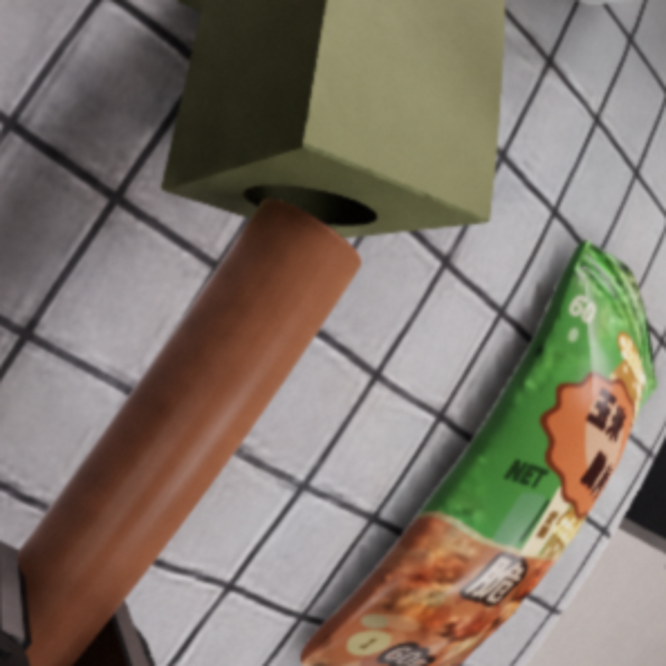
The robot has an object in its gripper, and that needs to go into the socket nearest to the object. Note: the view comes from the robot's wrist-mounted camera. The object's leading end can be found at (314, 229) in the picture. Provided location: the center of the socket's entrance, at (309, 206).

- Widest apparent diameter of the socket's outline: 136 px
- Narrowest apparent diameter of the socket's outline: 33 px
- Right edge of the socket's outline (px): (376, 219)
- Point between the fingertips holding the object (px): (40, 613)
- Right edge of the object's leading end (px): (363, 262)
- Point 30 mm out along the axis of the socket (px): (283, 343)
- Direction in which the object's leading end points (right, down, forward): [0.57, -0.82, 0.07]
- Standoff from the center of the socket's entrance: 4 mm
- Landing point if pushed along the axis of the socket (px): (317, 211)
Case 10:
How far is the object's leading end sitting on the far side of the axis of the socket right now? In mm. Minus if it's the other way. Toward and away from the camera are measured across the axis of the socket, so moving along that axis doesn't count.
3
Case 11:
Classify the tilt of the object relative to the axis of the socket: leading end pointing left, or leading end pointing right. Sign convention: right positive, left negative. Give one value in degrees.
23
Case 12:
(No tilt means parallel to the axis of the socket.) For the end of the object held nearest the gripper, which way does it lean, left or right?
left
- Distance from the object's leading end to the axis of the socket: 3 mm
